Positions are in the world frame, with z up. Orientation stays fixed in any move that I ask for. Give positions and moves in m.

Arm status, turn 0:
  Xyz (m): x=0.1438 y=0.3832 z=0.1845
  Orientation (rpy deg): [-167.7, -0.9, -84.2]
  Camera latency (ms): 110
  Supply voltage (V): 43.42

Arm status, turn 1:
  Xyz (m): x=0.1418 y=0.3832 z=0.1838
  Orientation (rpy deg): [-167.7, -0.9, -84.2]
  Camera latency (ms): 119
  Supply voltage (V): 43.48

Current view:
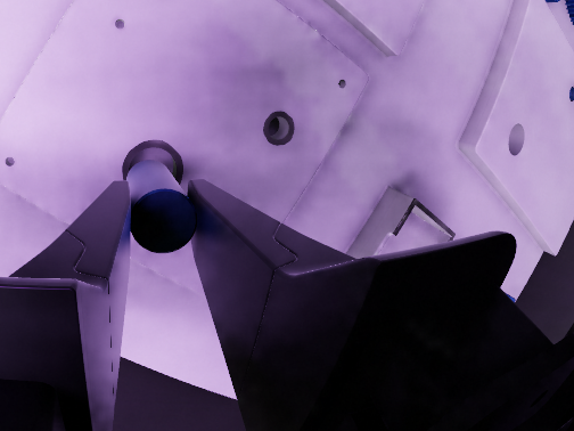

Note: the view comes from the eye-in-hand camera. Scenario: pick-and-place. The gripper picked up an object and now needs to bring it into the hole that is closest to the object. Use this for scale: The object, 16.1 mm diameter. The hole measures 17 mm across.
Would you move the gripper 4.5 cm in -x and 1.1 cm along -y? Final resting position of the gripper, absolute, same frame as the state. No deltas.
x=0.0968 y=0.3722 z=0.1838
